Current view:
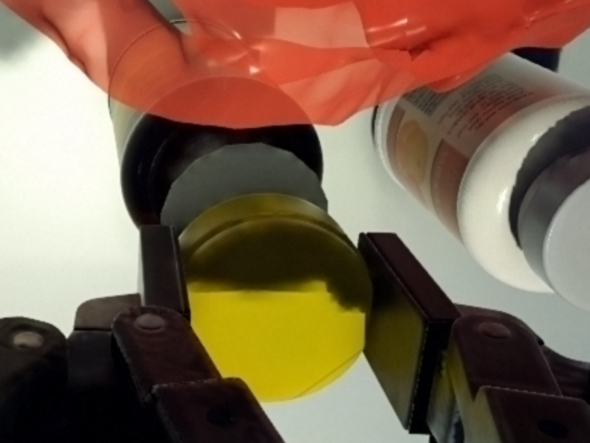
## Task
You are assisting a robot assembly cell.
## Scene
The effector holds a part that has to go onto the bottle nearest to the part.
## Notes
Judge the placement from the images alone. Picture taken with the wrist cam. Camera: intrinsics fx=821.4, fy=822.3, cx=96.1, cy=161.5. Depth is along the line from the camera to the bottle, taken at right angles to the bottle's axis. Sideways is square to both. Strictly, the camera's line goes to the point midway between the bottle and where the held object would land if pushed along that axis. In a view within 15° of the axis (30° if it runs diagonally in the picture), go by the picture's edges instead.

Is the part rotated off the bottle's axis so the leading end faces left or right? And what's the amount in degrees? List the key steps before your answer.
Leading end at [259, 281]
10 mm back along its center line: [268, 305]
If it were straight, that would be at [270, 305]
The difference has a component of 2.3 px left
At about 5.14 px/mm, that's 2.3 / 5.14 = 0.4 mm
Its tail end leans asin(0.4 / 10) = 2° that way, so its leading end points right
Answer: 2° right

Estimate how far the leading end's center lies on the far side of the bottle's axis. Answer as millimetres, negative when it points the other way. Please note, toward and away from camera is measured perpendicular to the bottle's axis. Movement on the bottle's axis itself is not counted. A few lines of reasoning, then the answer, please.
Leading end at [259, 281], bottle at [244, 223]
Gap along the axis ≈ 8.1 mm
Pushed straight on, it lands at [251, 263]
Its miss has a component of 39.3 px away from the camera
Scale that way ≈ 4.15 px/mm
Offset = 39.3 / 4.15 = 9.5 mm
Answer: 9.5

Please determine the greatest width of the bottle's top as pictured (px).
171

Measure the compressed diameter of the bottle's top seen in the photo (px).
150

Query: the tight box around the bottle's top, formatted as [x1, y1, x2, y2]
[160, 143, 328, 297]

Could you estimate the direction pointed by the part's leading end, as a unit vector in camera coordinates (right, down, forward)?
[0.02, -0.35, 0.94]

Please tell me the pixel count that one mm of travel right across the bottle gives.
4.7

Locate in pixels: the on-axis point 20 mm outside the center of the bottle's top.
[265, 267]
